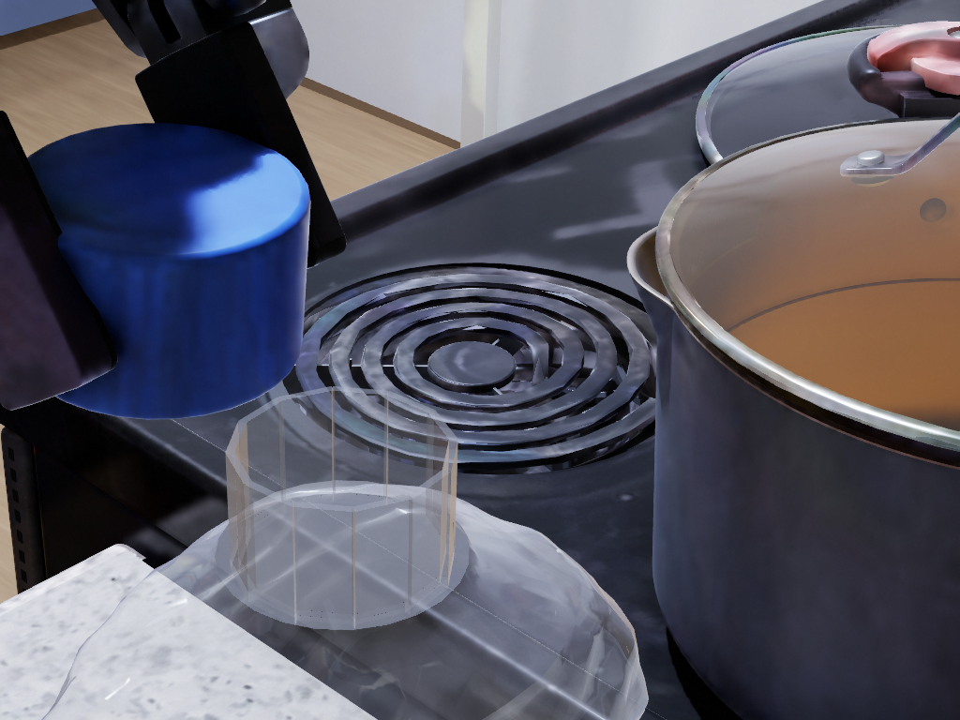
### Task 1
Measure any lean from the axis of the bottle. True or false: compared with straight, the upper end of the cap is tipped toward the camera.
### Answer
True
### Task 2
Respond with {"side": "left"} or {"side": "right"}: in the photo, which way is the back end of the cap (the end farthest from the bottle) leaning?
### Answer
{"side": "right"}
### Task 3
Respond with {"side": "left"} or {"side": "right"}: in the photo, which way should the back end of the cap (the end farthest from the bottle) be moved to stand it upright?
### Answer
{"side": "left"}
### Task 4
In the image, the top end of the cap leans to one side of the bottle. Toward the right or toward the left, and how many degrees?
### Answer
Toward the right, 3°
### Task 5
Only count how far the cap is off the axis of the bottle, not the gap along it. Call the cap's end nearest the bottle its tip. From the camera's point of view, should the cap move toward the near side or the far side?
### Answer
Toward the far side.
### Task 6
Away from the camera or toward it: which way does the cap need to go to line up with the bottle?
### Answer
away
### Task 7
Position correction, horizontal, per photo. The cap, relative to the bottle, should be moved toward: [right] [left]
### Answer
Right
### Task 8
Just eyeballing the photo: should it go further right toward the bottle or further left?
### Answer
It should go further right.
